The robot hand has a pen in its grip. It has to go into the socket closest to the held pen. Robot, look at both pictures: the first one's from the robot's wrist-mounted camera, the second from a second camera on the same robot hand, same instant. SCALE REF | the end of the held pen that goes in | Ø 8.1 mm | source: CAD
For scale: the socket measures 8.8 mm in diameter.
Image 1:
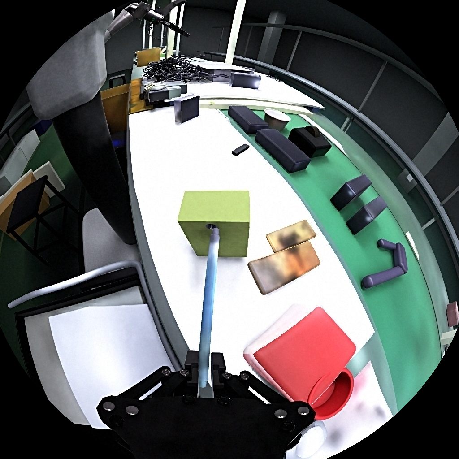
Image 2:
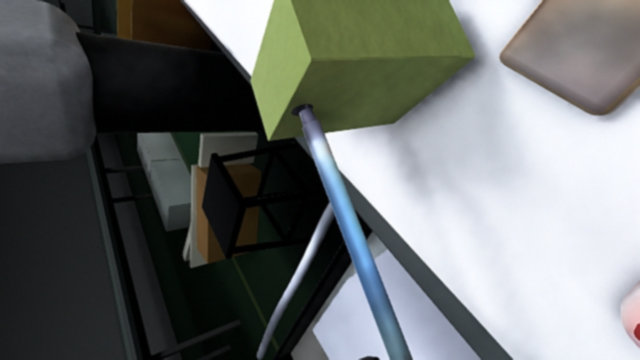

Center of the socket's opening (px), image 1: [211, 226]
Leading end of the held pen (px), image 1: [215, 229]
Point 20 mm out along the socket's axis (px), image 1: [208, 247]
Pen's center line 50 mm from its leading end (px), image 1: [209, 287]
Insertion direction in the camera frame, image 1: [0.05, -0.86, 0.50]
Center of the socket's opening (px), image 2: [302, 109]
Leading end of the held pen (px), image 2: [305, 111]
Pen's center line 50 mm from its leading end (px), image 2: [348, 223]
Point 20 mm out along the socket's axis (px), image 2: [315, 151]
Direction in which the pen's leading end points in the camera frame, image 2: [-0.35, -0.92, 0.16]
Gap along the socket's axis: 3 mm
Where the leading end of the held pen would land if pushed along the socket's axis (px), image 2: [303, 104]
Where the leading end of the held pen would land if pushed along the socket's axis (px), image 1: [216, 226]
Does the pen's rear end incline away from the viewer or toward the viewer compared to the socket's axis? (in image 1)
Away
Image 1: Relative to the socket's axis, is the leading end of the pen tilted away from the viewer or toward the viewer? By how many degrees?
Toward, 4°
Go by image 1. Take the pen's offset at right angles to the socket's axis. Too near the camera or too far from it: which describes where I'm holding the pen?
Too near the camera.
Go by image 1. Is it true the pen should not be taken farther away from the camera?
No
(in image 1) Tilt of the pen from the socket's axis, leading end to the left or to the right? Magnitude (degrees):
Right, 1°
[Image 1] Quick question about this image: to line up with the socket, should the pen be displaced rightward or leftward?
It should be displaced leftward.
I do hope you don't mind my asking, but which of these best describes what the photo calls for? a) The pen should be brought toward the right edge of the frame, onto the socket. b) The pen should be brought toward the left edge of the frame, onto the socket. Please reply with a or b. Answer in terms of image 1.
b
